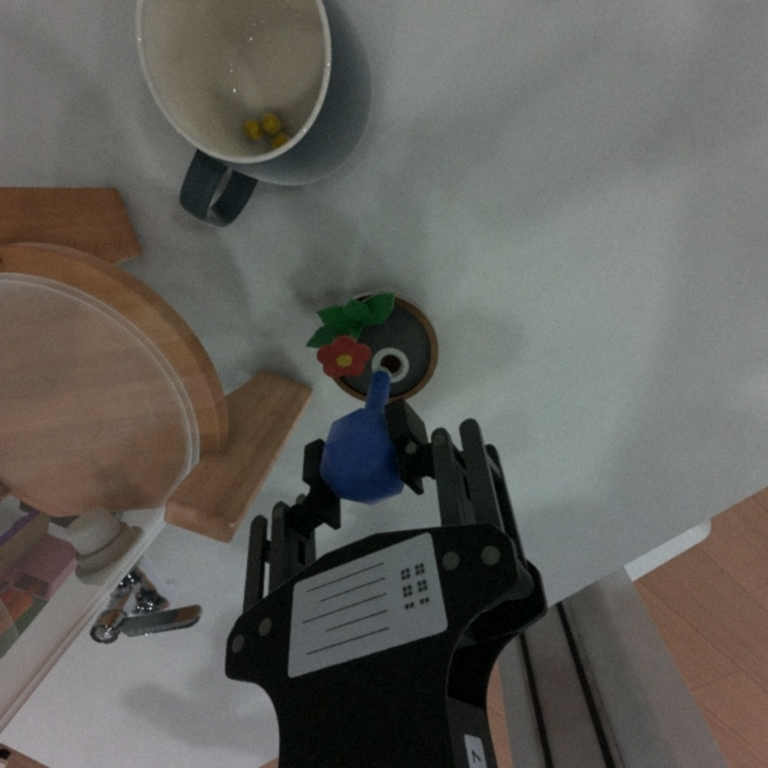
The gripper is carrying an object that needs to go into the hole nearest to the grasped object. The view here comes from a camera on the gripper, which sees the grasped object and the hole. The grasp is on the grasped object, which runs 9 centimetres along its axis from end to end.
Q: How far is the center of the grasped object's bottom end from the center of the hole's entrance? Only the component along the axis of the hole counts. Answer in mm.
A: 22.4 mm
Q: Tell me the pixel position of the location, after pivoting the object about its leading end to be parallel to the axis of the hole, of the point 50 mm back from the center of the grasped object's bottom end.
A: [370, 418]
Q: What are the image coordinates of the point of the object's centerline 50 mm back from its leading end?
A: [372, 423]
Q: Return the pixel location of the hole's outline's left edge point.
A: [377, 362]
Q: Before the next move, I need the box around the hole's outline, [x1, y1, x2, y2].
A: [377, 353, 402, 377]
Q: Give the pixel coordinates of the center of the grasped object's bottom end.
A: [381, 373]
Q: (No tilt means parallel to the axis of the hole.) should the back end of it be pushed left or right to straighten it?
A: left
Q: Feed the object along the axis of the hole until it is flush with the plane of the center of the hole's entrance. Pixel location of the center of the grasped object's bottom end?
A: [385, 358]
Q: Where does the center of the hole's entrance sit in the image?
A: [390, 365]
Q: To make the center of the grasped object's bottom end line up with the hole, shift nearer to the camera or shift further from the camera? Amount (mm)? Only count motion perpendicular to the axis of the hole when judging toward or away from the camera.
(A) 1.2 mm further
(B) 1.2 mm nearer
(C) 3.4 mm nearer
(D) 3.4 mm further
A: D
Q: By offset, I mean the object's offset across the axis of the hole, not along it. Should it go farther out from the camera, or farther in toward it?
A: Farther out from the camera, 3.4 mm.
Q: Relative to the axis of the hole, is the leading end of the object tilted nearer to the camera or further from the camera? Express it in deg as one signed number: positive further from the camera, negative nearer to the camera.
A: -3
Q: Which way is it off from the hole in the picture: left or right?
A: Left
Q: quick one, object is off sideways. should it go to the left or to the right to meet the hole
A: to the right
